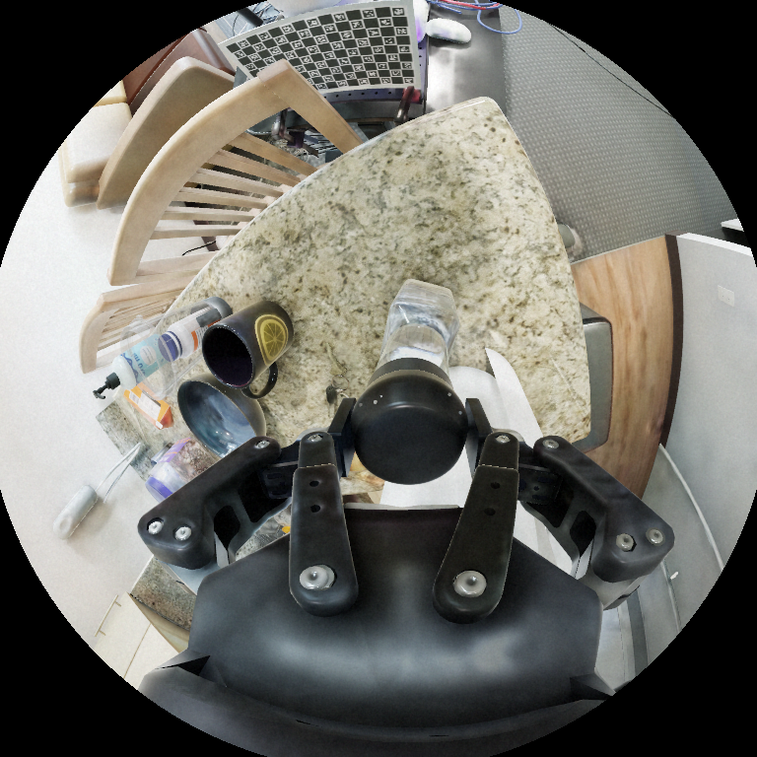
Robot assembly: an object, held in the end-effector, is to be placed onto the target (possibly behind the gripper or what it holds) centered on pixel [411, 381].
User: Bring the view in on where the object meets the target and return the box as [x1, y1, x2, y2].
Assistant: [300, 280, 480, 460]
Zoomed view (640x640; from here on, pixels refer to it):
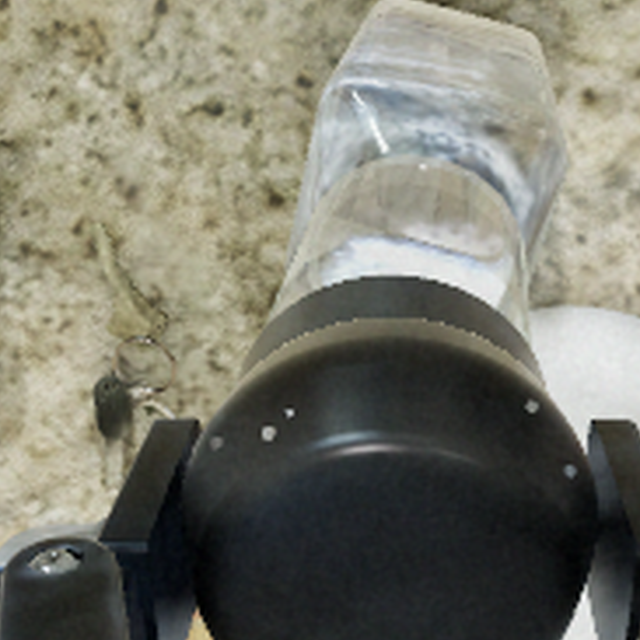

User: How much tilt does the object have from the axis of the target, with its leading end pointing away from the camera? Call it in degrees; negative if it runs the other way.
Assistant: 5

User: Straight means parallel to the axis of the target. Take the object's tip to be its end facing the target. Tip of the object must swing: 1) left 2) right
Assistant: 2

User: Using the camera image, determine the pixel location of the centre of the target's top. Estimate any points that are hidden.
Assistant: [395, 362]

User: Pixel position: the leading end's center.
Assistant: [390, 421]

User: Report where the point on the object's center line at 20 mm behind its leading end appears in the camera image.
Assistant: [389, 497]

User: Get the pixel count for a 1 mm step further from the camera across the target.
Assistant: 5.2

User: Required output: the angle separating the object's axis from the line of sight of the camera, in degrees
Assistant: 31 degrees

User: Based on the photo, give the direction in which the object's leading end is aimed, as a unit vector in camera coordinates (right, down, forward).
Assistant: [0.11, -0.44, 0.89]

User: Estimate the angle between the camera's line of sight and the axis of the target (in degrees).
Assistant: 31 degrees

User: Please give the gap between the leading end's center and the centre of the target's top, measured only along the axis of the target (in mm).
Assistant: 16.4 mm

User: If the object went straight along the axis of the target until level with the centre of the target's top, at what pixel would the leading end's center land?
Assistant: [400, 364]

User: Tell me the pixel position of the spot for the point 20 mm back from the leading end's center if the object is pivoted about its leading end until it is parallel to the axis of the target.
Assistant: [375, 505]
